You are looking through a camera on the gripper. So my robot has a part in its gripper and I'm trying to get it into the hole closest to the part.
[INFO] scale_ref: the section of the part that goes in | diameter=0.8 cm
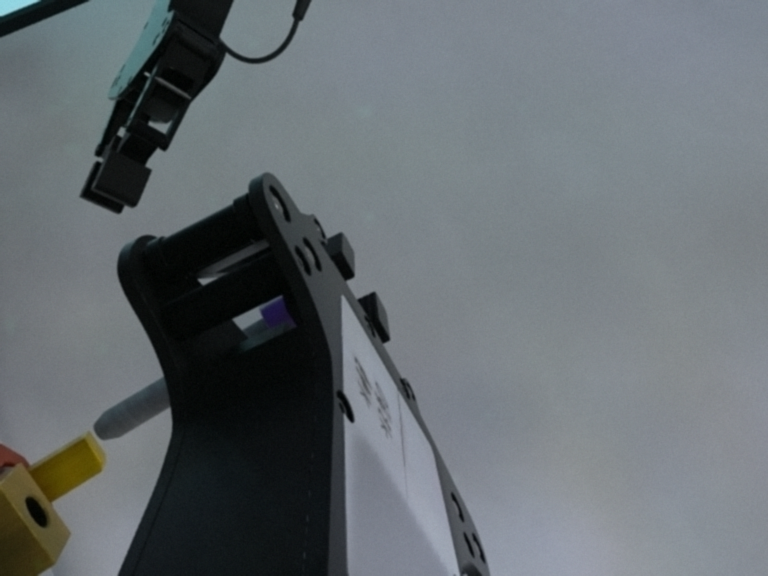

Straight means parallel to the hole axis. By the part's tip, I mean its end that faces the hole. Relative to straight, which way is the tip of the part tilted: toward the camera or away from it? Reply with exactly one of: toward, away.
away
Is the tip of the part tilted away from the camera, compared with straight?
Yes
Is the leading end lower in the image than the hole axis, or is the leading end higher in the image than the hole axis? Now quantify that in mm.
Higher, 9.1 mm
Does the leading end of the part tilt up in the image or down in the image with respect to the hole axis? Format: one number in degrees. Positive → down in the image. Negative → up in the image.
-1
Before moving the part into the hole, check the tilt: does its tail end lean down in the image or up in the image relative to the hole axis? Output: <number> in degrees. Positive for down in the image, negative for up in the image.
1
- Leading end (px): (98, 432)
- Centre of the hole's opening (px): (37, 511)
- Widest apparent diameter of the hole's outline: 35 px
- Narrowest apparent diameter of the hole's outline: 14 px
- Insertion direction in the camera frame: [-0.82, 0.51, -0.25]
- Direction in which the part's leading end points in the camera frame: [-0.85, 0.51, -0.13]
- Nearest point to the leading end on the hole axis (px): (116, 461)
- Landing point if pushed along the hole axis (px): (18, 481)
